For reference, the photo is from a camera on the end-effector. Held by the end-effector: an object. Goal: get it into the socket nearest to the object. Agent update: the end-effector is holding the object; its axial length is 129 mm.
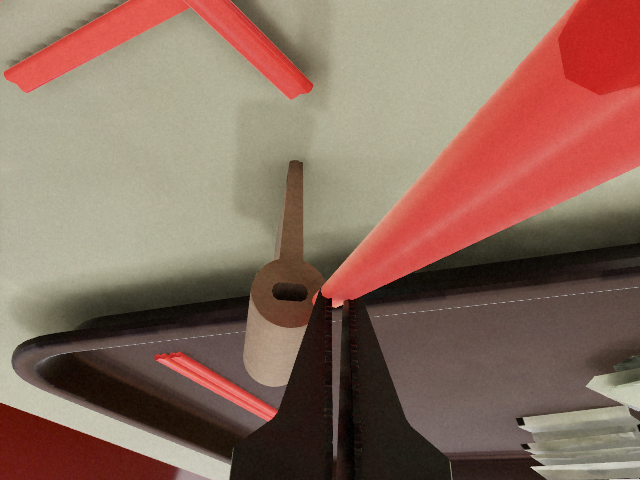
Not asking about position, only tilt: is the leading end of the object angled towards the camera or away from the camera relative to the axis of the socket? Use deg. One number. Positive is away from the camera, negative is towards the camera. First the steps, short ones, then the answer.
Leading end at [326, 301]
50 mm back along its center line: [351, 283]
If it were straight, that would be at [375, 170]
The difference has a component of 102.3 px towards the camera
At about 5.63 px/mm, that's 102.3 / 5.63 = 18.2 mm
Its rear end leans asin(18.2 / 50) = 21° that way, so its leading end points away from the camera
Final answer: 21
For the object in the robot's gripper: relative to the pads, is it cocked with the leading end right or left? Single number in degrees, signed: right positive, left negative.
1
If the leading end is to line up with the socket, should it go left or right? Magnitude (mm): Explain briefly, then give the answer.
Leading end at [326, 301], socket at [289, 291]
Gap along the axis ≈ 1.5 mm
Pushed straight in, it lands at [325, 303]
Its miss has a component of 37.6 px right
Scale that way ≈ 4.46 px/mm
Offset = 37.6 / 4.46 = 8.4 mm
Final answer: 8.4 mm left
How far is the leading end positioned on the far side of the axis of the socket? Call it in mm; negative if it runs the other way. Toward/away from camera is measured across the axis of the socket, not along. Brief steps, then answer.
Leading end at [326, 301], socket at [289, 291]
Gap along the axis ≈ 1.5 mm
Pushed straight in, it lands at [325, 303]
Its miss has a component of 0.7 px towards the camera
Scale that way ≈ 4.06 px/mm
Offset = 0.7 / 4.06 = 0.2 mm
Final answer: -0.2
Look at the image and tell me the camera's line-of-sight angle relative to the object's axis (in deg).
5
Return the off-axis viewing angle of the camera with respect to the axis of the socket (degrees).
25
